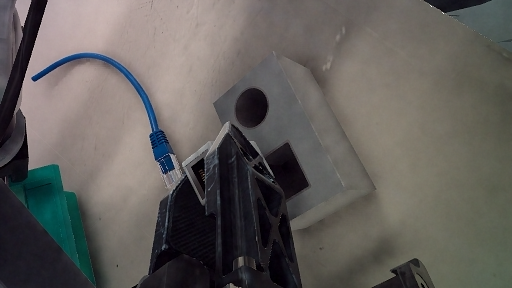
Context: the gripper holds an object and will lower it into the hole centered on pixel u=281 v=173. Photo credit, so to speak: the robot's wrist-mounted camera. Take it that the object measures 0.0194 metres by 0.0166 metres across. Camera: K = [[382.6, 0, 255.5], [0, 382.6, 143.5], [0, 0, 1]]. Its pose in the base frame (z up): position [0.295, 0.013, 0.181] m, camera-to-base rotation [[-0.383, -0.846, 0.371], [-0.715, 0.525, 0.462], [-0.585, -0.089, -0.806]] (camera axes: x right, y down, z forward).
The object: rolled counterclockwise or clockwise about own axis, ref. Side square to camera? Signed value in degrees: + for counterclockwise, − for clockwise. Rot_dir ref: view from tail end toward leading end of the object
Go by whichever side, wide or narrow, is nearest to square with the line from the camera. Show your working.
Across its leading end, its midline runs from (242, 150) to (262, 186)
Square to the camera, that would run from (249, 147) to (254, 189)
So it's rolled about 25° counterclockwise
Answer: 25
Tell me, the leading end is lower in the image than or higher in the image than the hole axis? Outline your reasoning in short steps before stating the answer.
Leading end at (251, 168), hole at (281, 173)
Gap along the axis ≈ 4.2 mm
Pushed straight in, it lands at (257, 168)
Its miss has a component of 4.0 px up in the image
Scale that way ≈ 2.2 px/mm
Offset = 4.0 / 2.2 = 1.8 mm
Answer: higher
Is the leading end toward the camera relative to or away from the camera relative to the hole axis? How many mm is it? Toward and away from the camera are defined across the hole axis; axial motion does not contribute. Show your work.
Leading end at (251, 168), hole at (281, 173)
Gap along the axis ≈ 4.2 mm
Pushed straight in, it lands at (257, 168)
Its miss has a component of 24.7 px away from the camera
Scale that way ≈ 1.82 px/mm
Offset = 24.7 / 1.82 = 13.6 mm
Answer: away, 13.6 mm
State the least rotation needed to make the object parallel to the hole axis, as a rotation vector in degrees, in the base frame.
[-3, 8, 0]
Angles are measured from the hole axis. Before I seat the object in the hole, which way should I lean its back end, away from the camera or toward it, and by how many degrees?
Away from the camera, by 6 degrees.
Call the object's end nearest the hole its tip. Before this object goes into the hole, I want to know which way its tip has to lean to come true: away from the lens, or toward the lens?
Toward the lens
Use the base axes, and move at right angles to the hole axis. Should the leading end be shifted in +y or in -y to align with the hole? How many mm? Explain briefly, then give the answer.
Move down in the image ≈ 1.8 mm, along [-0.85, 0.53, 0.00]
Move away from the camera ≈ -13.5 mm, along [0.53, 0.85, 0.00]
y: 1.8 × 0.53 + -13.5 × 0.85 = -10.5 mm
Answer: -y, 10.5 mm
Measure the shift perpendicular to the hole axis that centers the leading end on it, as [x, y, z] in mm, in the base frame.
[-8.7, -10.5, 0.0]
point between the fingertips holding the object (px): (217, 145)
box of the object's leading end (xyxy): [229, 140, 275, 195]
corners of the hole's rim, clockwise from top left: (256, 163), (287, 141), (309, 185), (275, 206)
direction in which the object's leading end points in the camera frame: [0.49, -0.01, 0.87]
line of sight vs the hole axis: 32°
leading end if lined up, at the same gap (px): (276, 173)
